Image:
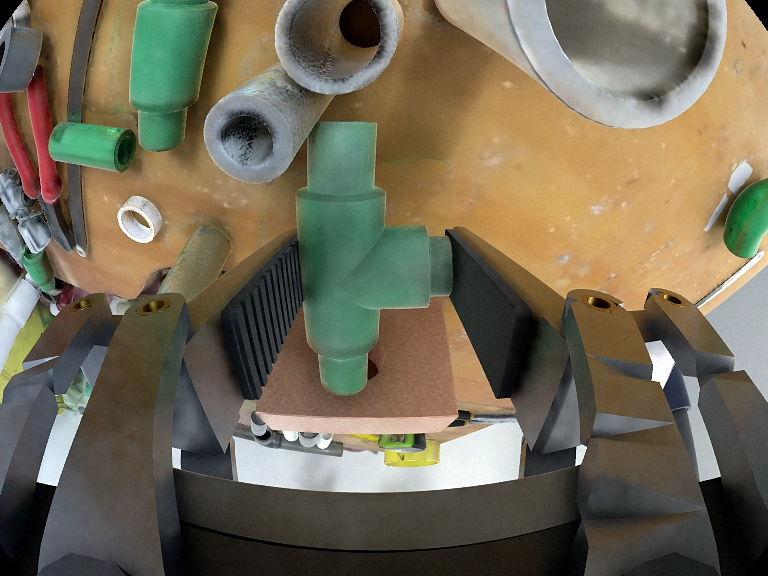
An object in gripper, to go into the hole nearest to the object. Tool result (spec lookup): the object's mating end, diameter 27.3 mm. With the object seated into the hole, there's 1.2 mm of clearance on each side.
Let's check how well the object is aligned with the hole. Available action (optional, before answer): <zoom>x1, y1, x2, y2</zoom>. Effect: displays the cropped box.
<zoom>160, 120, 560, 520</zoom>
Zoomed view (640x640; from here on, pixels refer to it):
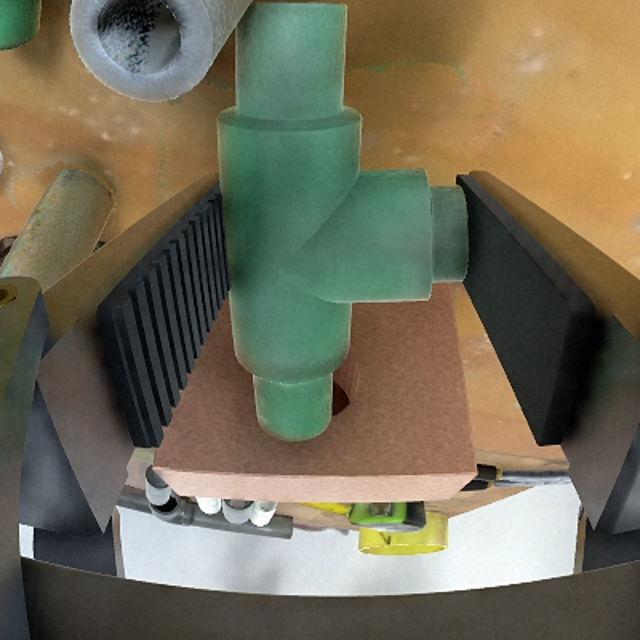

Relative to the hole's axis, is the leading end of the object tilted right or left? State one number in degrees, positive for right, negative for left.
1

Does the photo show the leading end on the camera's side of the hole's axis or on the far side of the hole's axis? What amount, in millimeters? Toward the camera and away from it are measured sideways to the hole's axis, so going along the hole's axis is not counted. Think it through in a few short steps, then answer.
Leading end at [294, 414], hole at [308, 374]
Gap along the axis ≈ 5.6 mm
Pushed straight in, it lands at [294, 422]
Its miss has a component of 47.9 px towards the camera
Scale that way ≈ 3.2 px/mm
Offset = 47.9 / 3.2 = 15.0 mm
Final answer: 15.0 mm to the camera's side

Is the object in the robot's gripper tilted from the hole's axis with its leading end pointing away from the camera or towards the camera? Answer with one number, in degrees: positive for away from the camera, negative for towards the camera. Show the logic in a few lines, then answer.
If it were straight, the object would be seen about 22° from end-on
It's seen about 43° from end-on
Its rear end leans 43 - 22 = 21° away from the camera, so its leading end points towards the camera
Final answer: -21

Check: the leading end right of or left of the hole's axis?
Left

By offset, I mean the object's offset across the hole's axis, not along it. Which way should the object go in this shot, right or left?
It should go right.

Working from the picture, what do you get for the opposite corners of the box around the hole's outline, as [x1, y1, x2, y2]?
[258, 330, 359, 421]

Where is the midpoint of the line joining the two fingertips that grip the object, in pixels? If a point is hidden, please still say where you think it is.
[346, 215]

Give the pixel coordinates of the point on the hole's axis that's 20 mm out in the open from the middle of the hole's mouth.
[309, 340]

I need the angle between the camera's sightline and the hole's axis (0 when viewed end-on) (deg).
26

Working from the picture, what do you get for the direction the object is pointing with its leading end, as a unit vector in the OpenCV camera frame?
[-0.04, 0.86, 0.50]

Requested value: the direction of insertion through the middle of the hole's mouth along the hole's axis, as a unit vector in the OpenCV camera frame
[-0.09, 0.61, 0.78]
